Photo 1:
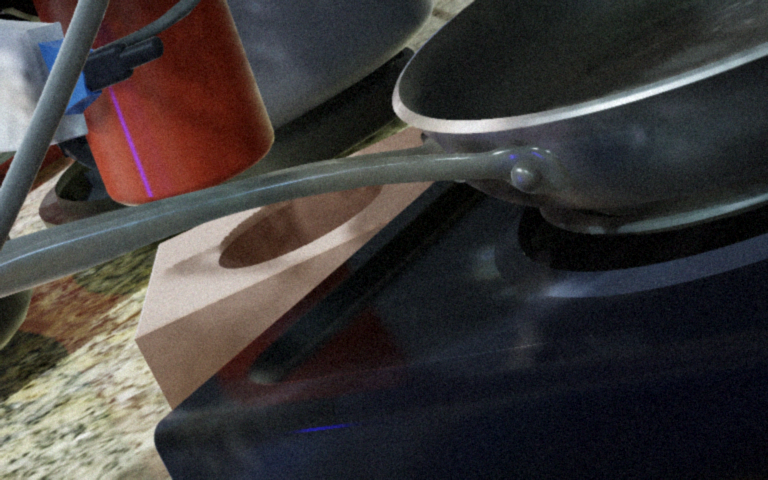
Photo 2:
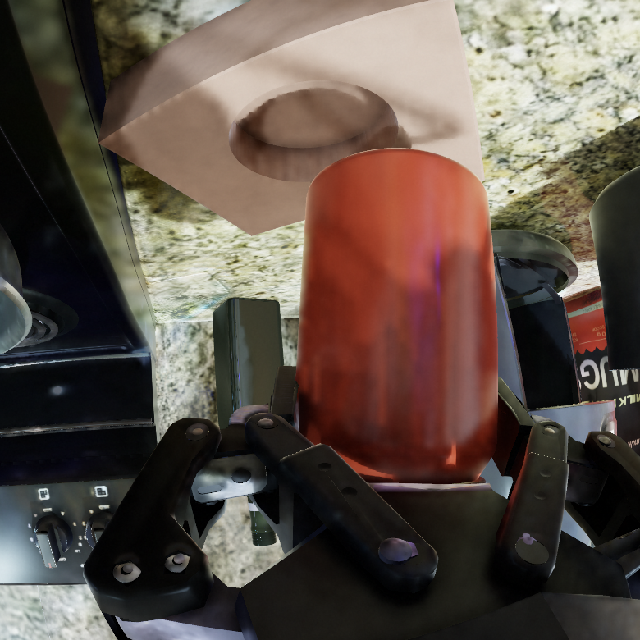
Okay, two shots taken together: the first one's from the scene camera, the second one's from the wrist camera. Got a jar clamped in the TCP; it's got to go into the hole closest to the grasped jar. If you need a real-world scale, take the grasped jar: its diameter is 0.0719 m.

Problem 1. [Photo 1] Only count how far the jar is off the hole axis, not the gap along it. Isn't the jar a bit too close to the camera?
No

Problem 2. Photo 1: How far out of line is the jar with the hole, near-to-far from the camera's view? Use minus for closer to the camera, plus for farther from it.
+10.5 mm

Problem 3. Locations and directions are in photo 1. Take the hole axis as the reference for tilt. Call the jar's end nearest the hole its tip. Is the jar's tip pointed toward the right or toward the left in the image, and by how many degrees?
Toward the left, 7°

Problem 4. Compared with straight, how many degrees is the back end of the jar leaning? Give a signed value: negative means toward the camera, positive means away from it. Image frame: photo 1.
-4°

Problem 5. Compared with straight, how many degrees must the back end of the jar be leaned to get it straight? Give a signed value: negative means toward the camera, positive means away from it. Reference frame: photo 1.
+4°

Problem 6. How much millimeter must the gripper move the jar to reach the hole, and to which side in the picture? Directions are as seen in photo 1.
29.0 mm to the right

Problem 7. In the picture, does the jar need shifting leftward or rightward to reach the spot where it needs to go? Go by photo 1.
It needs shifting rightward.
